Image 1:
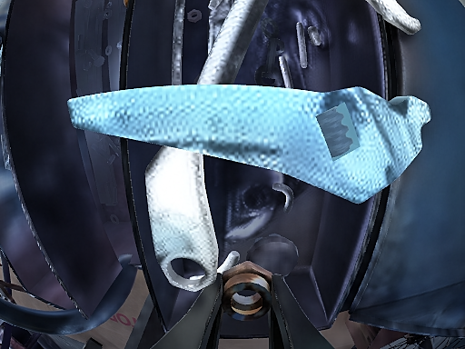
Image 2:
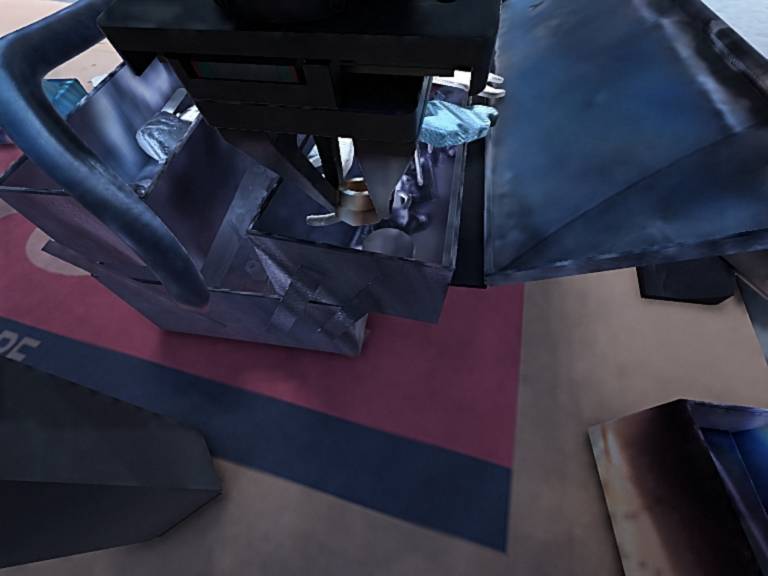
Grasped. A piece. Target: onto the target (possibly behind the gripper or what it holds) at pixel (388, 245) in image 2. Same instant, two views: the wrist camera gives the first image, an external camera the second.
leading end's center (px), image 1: (246, 284)
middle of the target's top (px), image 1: (273, 263)
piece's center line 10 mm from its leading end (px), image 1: (246, 295)
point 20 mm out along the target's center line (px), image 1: (278, 287)
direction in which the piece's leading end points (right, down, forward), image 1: [0.07, -0.01, 1.00]
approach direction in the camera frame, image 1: [0.03, -0.27, 0.96]
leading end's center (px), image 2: (360, 214)
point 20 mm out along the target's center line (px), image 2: (388, 221)
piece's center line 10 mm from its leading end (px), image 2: (360, 197)
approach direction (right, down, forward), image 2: [0.00, 0.55, 0.83]
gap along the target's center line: 20 mm
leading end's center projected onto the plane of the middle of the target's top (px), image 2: (362, 238)
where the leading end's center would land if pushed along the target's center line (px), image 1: (245, 260)
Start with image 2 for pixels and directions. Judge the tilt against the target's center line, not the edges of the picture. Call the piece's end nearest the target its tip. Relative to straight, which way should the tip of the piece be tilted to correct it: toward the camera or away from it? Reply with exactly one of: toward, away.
away
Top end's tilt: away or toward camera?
away
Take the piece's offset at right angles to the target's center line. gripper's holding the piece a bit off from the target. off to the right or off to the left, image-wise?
to the left
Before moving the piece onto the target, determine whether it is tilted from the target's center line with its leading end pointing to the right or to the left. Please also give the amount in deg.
1 degree left
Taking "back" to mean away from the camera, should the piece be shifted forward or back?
forward
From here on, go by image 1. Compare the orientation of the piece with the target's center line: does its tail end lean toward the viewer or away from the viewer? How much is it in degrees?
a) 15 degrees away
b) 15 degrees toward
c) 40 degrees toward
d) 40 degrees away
b
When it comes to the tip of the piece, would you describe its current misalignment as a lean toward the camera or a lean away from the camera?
Away
